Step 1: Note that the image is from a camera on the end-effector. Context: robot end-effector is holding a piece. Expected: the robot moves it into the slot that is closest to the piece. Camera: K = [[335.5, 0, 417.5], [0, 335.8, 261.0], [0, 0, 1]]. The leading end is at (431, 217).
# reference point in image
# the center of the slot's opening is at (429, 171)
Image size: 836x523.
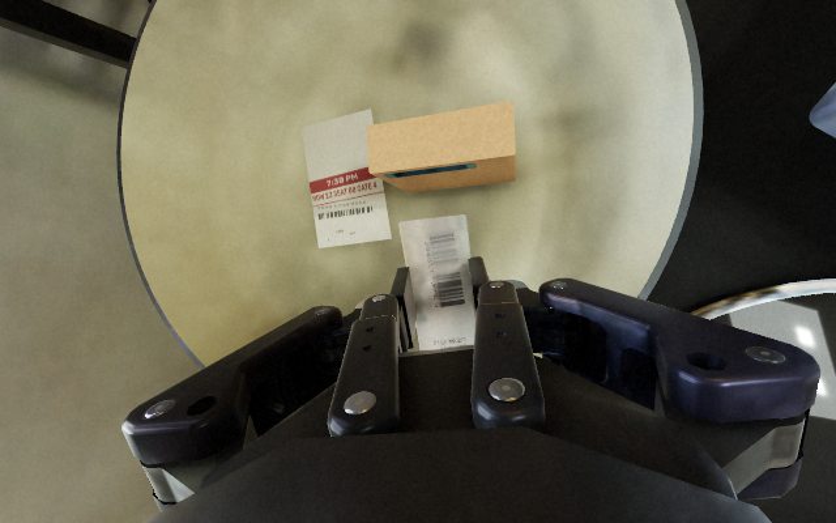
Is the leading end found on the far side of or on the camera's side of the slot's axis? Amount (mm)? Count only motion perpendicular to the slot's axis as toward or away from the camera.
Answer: Unclear from this view: probably between 12.0 mm to the camera's side and 1.0 mm to the camera's side. I'd look again from closer, or from another side.

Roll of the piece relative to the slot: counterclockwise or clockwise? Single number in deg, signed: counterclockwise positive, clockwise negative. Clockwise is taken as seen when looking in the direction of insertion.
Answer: -9.6

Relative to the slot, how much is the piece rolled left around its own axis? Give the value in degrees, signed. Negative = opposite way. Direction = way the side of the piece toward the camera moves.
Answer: -9.6

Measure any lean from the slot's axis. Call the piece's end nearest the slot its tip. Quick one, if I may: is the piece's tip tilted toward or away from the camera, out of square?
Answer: Toward

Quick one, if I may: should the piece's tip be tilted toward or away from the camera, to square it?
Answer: Away

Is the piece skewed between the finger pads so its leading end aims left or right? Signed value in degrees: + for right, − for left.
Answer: +0.4

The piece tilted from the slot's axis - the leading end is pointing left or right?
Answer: Left

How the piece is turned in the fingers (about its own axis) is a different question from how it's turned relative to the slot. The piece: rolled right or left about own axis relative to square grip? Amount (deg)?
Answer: Left, 1.8°

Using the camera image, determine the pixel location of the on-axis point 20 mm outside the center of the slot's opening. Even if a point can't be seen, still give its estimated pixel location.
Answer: (431, 213)

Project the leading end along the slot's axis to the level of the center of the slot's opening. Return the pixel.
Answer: (429, 165)
